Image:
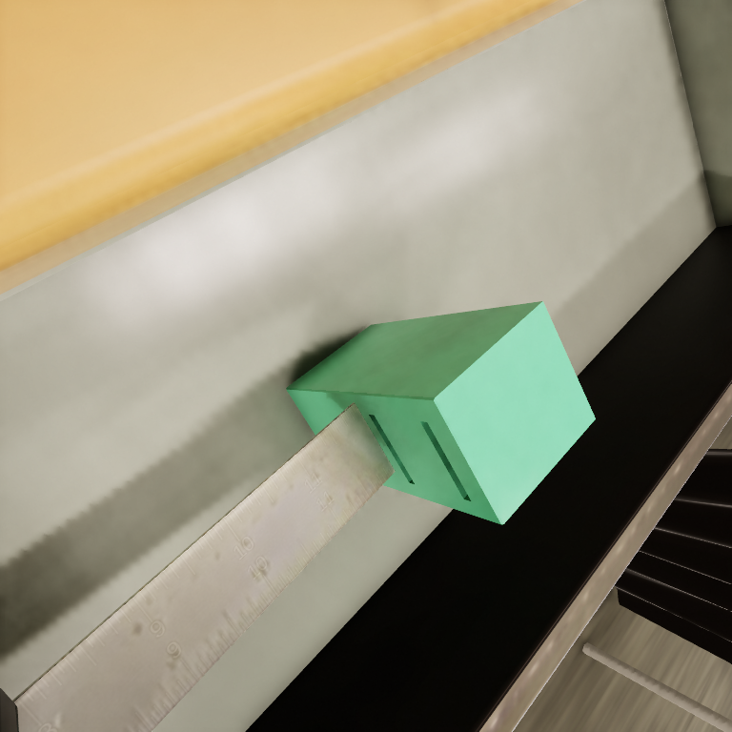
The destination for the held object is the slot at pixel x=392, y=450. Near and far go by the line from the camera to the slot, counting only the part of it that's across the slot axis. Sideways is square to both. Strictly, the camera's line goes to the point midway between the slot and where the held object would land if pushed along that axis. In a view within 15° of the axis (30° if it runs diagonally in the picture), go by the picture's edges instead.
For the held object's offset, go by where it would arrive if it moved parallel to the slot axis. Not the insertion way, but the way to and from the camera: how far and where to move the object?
6.8 mm farther from the camera
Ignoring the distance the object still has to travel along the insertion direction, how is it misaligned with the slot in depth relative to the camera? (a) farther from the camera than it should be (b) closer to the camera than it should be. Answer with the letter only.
b
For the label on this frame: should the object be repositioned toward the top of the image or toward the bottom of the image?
Bottom
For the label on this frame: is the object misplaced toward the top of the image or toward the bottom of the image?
Top
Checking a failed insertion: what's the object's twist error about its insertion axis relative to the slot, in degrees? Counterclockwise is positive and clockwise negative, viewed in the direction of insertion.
2°
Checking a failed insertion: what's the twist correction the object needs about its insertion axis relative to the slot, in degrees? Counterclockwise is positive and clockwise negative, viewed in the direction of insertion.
-2°
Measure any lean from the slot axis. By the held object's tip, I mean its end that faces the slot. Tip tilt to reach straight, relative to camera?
10° toward the camera.
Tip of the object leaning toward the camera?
No
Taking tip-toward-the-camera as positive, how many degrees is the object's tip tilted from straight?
-10 degrees
